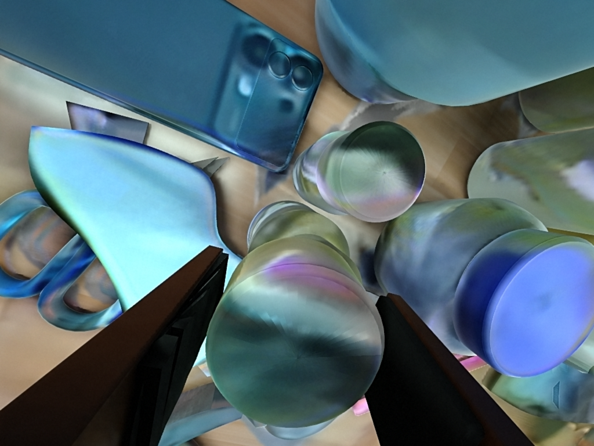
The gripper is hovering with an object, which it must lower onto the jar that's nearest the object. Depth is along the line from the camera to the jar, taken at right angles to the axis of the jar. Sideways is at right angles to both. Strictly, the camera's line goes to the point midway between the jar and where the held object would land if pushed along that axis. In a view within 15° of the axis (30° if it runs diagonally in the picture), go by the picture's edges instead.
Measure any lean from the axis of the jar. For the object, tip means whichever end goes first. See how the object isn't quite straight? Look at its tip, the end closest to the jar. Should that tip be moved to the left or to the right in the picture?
Left

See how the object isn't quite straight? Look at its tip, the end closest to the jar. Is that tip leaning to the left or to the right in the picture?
Right

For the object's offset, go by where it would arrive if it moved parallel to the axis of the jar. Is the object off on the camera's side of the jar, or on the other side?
the camera's side

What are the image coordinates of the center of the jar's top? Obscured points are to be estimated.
(318, 293)

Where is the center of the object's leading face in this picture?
(293, 304)

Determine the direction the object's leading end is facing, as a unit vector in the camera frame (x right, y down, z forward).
[-0.05, -0.21, 0.98]

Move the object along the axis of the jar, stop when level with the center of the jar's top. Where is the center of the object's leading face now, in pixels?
(289, 293)

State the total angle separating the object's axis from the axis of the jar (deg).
8 deg
